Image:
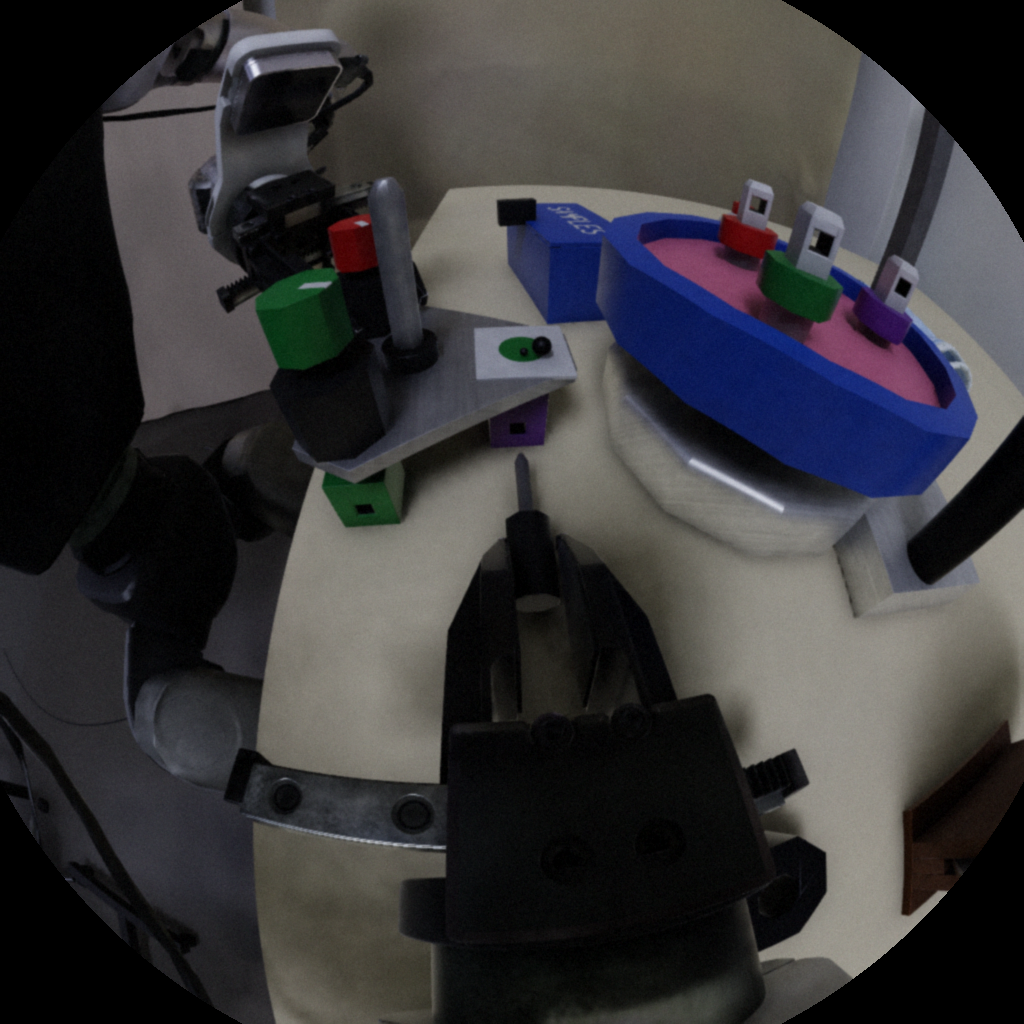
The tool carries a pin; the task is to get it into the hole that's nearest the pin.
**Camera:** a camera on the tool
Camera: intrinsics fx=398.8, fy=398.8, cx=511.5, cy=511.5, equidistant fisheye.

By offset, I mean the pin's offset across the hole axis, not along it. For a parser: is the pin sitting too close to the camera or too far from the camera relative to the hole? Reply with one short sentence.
It is too close to the camera.
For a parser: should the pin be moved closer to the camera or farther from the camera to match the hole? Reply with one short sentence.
It should be moved farther from the camera.
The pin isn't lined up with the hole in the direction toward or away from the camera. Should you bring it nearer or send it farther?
Farther
